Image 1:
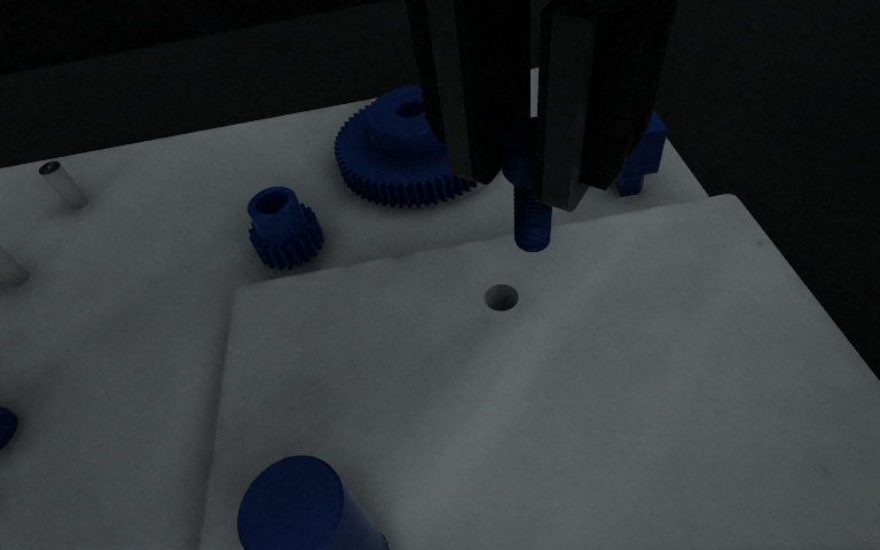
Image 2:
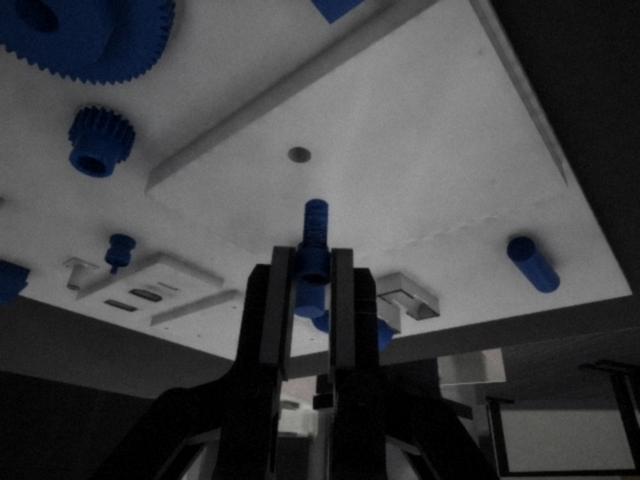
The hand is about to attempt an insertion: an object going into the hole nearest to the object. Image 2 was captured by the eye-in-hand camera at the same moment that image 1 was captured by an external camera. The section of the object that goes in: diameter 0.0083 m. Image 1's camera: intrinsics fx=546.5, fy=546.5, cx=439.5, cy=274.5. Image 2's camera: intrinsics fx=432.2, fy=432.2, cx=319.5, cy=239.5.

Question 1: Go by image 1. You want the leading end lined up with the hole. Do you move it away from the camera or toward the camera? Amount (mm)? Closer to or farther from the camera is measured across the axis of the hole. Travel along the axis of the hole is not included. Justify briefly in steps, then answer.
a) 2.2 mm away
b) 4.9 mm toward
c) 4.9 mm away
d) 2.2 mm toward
Image 1: leading end at [532, 239], hole at [501, 297]
Image 2: leading end at [316, 204], hole at [299, 155]
Let g be the gap along the axis, d the offset away from image 1's camera, and s the offset to the right in image 1
s ≈ 7.9 mm
In image 1 it looks 12.9 mm out along the axis: 0.62 g + 0.79 d - 0.03 s = 12.9
In image 2 it looks 16.4 mm out along the axis: 0.75 g - 0.55 d - 0.36 s = 16.4
Solving: g = 24.0 mm, d = -2.2 mm
Final answer: a

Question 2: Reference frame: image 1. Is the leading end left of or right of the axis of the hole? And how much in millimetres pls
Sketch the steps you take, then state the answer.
Leading end at [532, 239], hole at [501, 297]
Gap along the axis ≈ 24.0 mm
Pushed straight in, it lands at [531, 302]
Its miss has a component of 30.0 px right
Scale that way ≈ 3.79 px/mm
Offset = 30.0 / 3.79 = 7.9 mm
Final answer: Right, 7.9 mm
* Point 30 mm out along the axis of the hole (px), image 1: [496, 215]
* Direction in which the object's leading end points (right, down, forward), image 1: [0.12, 0.64, 0.75]
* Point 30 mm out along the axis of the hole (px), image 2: [293, 220]
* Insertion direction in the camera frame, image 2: [0.05, -0.86, 0.50]
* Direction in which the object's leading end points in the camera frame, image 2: [0.05, -0.87, 0.50]
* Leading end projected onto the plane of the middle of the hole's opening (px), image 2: [320, 153]

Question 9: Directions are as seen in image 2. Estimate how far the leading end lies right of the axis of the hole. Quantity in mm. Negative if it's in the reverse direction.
+7.8

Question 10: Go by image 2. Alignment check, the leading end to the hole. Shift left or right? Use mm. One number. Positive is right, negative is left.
-7.8
